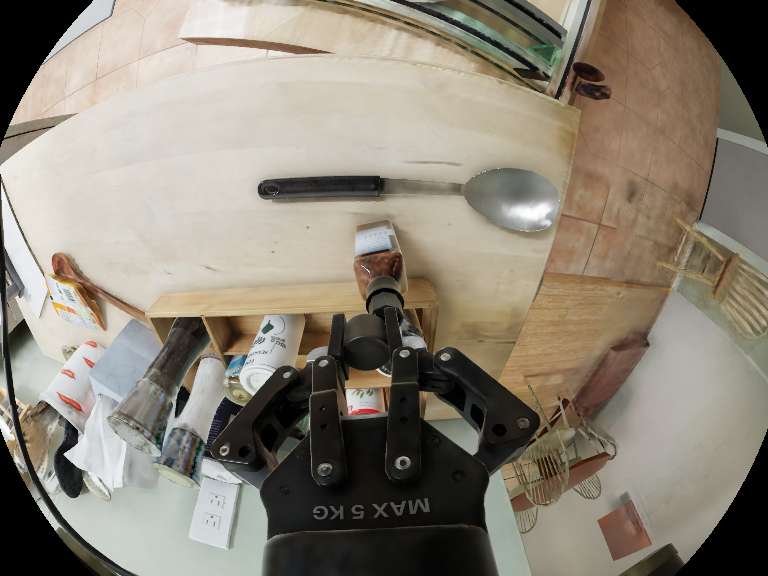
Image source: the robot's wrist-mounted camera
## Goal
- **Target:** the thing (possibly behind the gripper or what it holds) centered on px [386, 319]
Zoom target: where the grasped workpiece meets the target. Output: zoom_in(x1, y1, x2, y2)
zoom_in(310, 260, 430, 380)
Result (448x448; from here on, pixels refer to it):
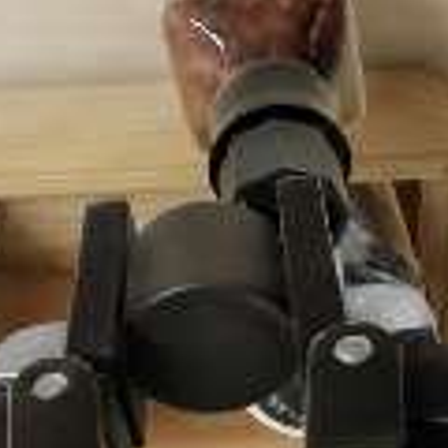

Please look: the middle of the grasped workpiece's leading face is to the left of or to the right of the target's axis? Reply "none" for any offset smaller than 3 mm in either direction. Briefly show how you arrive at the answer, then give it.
Leading end at (209, 266), target at (286, 221)
Gap along the axis ≈ 8.4 mm
Pushed straight on, it lands at (208, 235)
Its miss has a component of 79.0 px to the left
Scale that way ≈ 6.02 px/mm
Offset = 79.0 / 6.02 = 13.1 mm
Final answer: left

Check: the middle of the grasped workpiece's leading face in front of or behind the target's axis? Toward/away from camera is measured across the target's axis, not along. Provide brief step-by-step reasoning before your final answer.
Leading end at (209, 266), target at (286, 221)
Gap along the axis ≈ 8.4 mm
Pushed straight on, it lands at (208, 235)
Its miss has a component of 7.0 px away from the viewer
Scale that way ≈ 4.81 px/mm
Offset = 7.0 / 4.81 = 1.5 mm
Final answer: behind
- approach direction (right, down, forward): [-0.07, -0.50, 0.86]
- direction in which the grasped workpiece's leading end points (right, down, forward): [-0.08, -0.50, 0.86]
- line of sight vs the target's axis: 37 degrees
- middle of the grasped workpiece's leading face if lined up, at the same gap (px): (291, 252)
